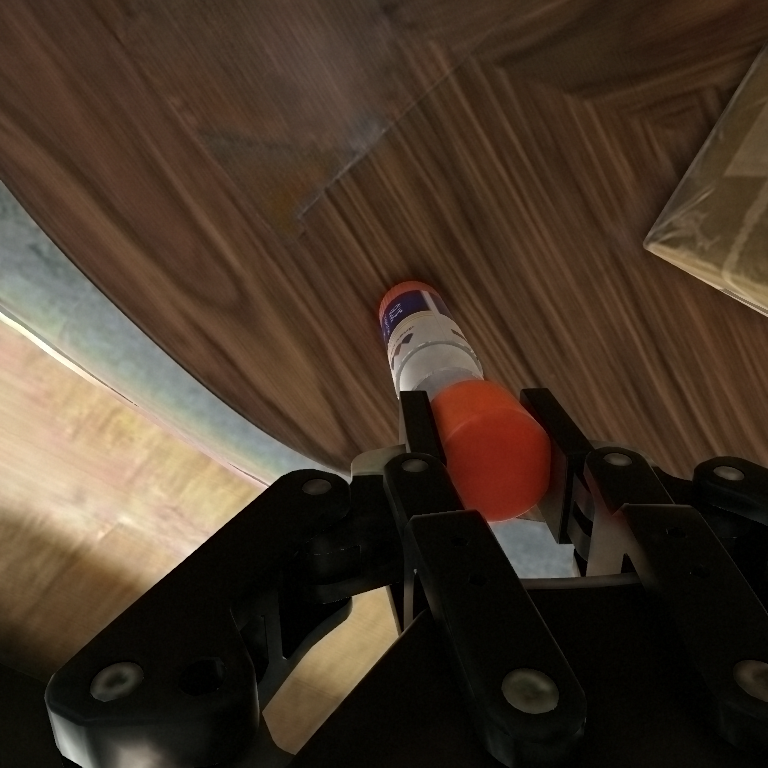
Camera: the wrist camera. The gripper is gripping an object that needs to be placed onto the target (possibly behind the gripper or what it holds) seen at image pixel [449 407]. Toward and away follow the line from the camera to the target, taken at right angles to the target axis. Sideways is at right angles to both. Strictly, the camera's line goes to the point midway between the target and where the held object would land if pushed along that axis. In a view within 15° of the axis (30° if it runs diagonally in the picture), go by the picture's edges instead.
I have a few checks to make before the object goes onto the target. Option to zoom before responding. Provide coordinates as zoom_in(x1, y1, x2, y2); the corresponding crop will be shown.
zoom_in(390, 320, 570, 500)
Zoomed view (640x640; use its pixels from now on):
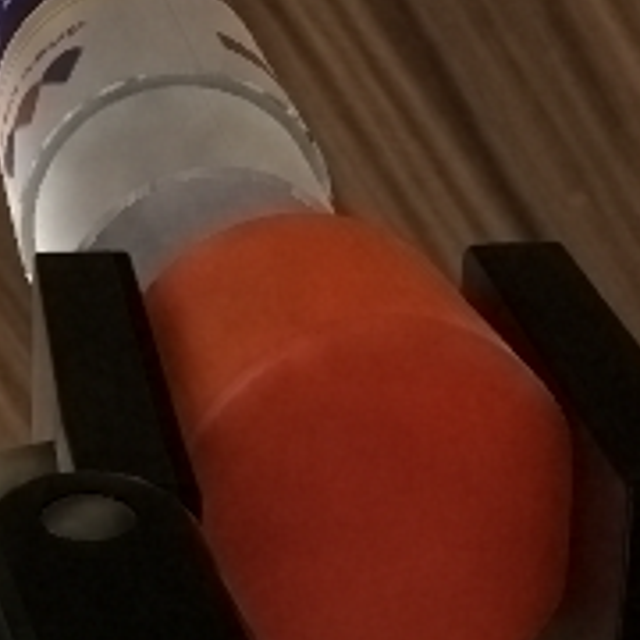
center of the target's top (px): [212, 311]
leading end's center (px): [293, 393]
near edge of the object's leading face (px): [222, 228]
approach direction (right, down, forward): [-0.07, -0.36, 0.93]
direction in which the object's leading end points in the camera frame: [-0.08, -0.25, 0.96]

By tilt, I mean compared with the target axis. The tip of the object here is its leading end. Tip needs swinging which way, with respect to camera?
Toward the camera.

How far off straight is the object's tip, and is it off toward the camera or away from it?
6°, away from the camera

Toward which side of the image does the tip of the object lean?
Left

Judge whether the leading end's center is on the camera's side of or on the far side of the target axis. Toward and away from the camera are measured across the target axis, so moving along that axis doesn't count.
far side

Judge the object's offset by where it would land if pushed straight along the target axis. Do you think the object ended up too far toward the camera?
No
